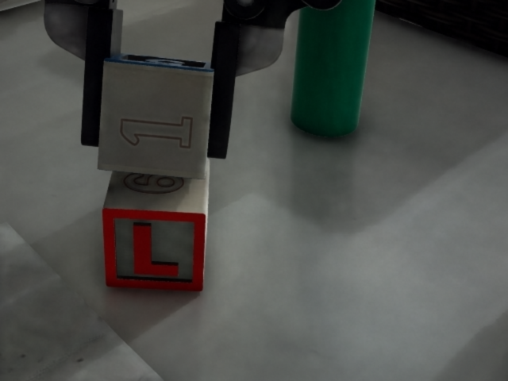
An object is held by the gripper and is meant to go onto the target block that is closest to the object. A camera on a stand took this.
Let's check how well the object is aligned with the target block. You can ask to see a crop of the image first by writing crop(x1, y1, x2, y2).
crop(0, 0, 300, 300)
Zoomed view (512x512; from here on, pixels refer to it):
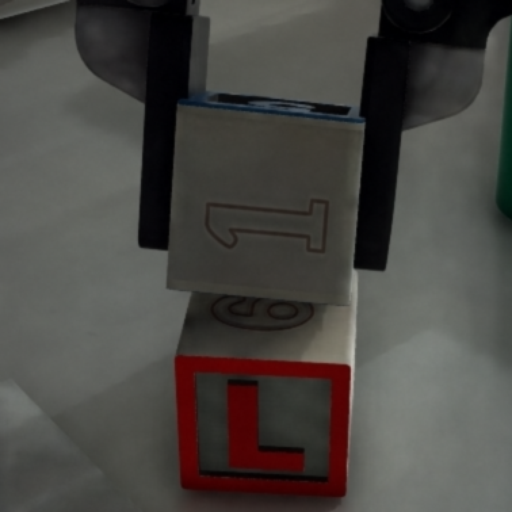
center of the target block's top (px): [271, 309]
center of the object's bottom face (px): [265, 280]
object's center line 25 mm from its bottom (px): [277, 132]
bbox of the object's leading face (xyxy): [164, 257, 354, 306]
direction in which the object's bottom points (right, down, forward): [-0.10, 0.97, 0.21]
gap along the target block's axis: 8 mm
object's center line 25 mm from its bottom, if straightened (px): [265, 147]
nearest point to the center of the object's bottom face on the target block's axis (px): [271, 270]
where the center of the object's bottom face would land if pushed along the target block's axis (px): [265, 320]
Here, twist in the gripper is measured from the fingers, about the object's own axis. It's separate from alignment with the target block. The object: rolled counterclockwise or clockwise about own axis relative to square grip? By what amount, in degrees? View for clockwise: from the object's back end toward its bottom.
0 degrees
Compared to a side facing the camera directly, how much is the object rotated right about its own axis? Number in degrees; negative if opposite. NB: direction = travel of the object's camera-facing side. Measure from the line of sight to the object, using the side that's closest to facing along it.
-4
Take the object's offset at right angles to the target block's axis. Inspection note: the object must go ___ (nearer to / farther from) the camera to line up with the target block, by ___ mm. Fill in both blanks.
Farther from, 3 mm
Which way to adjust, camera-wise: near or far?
Far.
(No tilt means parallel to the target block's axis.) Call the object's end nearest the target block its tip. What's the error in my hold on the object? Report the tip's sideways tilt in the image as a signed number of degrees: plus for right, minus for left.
-4°
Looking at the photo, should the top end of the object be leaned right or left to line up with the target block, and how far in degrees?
Left, 4°
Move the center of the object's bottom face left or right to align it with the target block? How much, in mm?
right, 1 mm
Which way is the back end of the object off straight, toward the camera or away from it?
Away from the camera, by 22°.
